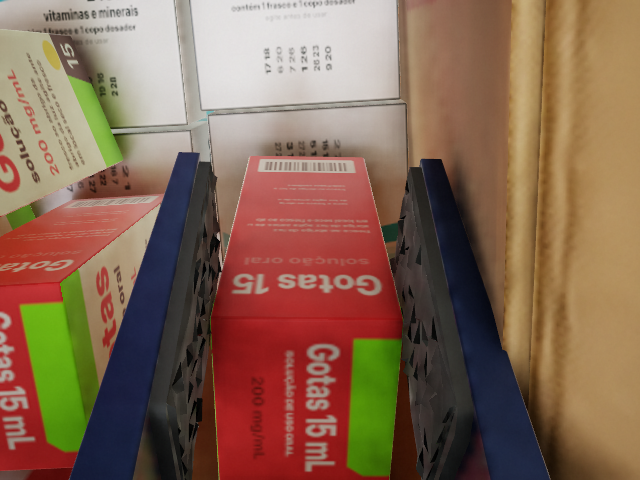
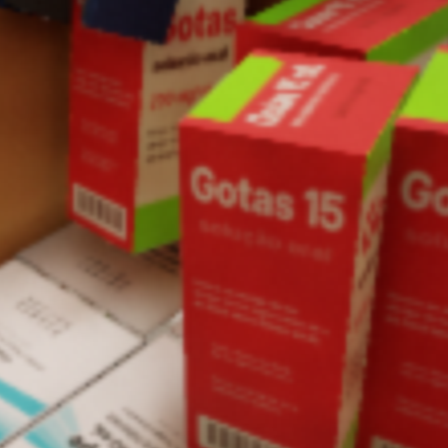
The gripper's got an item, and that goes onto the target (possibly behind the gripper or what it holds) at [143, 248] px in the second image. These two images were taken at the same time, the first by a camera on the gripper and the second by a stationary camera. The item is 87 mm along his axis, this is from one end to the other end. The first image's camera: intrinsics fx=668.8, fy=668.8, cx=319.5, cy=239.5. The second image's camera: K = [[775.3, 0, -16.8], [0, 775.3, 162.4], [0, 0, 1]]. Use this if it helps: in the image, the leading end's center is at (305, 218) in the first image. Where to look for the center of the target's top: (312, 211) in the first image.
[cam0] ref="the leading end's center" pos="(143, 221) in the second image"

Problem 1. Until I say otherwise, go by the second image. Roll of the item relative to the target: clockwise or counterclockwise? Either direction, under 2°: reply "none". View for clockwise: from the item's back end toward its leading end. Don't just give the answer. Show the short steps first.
Across its leading end, its midline runs from (97, 235) to (186, 208)
Matched to the target, that would run from (101, 237) to (183, 206)
So it's rolled about 5° clockwise
=> clockwise

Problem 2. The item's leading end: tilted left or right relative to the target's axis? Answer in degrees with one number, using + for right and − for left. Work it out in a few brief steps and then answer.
Leading end at (143, 221)
50 mm back along its center line: (152, 74)
If it were straight, that would be at (136, 83)
The difference has a component of 17.3 px right
At about 3.34 px/mm, that's 17.3 / 3.34 = 5.2 mm
Its back end leans asin(5.2 / 50) = 6° that way, so its leading end points left
=> -6

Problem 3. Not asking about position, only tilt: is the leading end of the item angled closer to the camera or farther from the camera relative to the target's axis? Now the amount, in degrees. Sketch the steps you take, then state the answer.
If it were straight, the item would be seen about 56° from end-on
It's seen about 66° from end-on
Its back end leans 66 - 56 = 10° farther from the camera, so its leading end points closer to the camera
=> closer, 10°

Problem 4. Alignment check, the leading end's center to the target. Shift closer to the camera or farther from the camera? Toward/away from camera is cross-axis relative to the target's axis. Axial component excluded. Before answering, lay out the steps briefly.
The second image: leading end at (143, 221), target at (143, 248)
The first image: leading end at (305, 218), target at (312, 211)
Let g be the gap along the axis, d the offset away from the second image's camera, and s the offset to the right in the second image
s ≈ 0.7 mm
In the second image it looks 8.9 mm out along the axis: 0.81 g + 0.58 d = 8.9
In the first image it looks -1.6 mm across the axis (right is positive): 0.85 d - 0.52 s = -1.6
Solving: g = 12.0 mm, d = -1.5 mm
=> farther
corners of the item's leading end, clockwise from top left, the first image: (249, 154), (364, 156), (357, 276), (252, 275)
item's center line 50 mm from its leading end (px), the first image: (305, 304)
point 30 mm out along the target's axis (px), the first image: (308, 235)
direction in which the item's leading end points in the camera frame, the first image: [-0.02, -0.43, 0.90]
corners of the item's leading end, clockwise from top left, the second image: (66, 217), (153, 193), (223, 225), (132, 255)
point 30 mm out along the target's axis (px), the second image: (138, 172)
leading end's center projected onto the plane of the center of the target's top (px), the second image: (145, 250)
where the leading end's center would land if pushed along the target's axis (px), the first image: (307, 210)

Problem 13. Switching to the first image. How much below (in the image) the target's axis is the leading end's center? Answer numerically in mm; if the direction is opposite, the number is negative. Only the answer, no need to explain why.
-0.4

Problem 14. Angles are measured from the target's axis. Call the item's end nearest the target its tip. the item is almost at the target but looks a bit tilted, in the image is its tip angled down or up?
its tip is angled up.

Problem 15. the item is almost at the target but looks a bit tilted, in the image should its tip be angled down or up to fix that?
its tip should be angled down.
